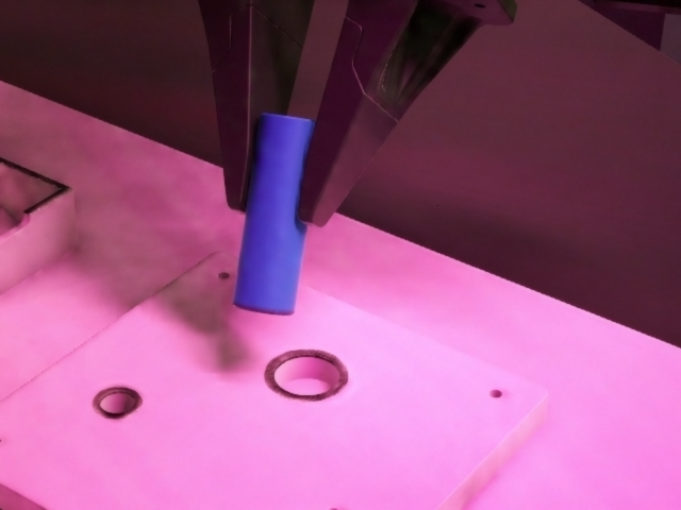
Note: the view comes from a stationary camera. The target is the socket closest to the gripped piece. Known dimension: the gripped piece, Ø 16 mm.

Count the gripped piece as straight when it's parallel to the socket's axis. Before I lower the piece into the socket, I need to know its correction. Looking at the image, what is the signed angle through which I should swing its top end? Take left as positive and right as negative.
9°
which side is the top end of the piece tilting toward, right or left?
right
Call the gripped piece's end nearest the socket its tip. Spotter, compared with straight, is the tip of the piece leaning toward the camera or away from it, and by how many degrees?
Toward the camera, 30°
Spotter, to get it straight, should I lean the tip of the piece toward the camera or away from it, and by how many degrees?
Away from the camera, 30°
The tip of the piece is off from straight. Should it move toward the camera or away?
away
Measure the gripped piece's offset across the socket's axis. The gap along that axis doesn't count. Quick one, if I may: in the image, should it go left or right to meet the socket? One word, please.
right
